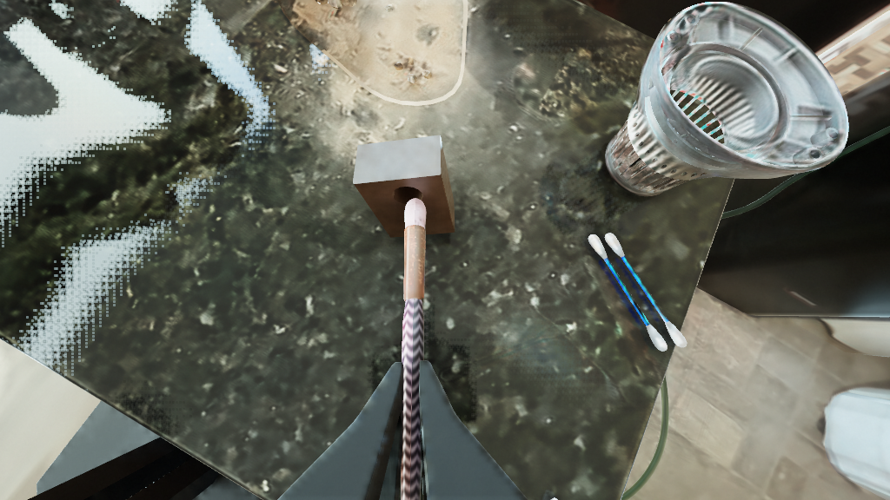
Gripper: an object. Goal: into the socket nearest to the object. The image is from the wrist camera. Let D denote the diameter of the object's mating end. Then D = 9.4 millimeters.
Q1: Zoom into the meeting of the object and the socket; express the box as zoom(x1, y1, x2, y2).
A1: zoom(360, 160, 460, 260)
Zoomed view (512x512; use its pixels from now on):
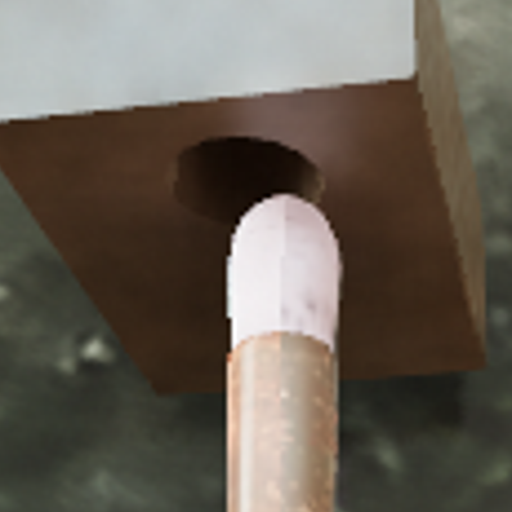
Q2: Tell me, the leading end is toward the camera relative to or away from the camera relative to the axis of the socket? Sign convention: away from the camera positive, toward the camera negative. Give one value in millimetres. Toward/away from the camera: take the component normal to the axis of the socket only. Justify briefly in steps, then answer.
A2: Leading end at (286, 202), socket at (244, 183)
Gap along the axis ≈ 0.5 mm
Pushed straight in, it lands at (286, 197)
Its miss has a component of 12.0 px away from the camera
Scale that way ≈ 6.52 px/mm
Offset = 12.0 / 6.52 = 1.8 mm
=> +1.8
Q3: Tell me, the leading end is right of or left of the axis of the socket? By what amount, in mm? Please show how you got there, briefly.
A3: Leading end at (286, 202), socket at (244, 183)
Gap along the axis ≈ 0.5 mm
Pushed straight in, it lands at (286, 197)
Its miss has a component of 41.9 px right
Scale that way ≈ 11.57 px/mm
Offset = 41.9 / 11.57 = 3.6 mm
=> Right, 3.6 mm
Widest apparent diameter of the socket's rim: 156 px
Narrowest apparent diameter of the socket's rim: 88 px
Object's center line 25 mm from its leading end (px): (281, 458)
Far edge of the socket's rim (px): (244, 226)
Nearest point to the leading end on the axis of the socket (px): (244, 188)
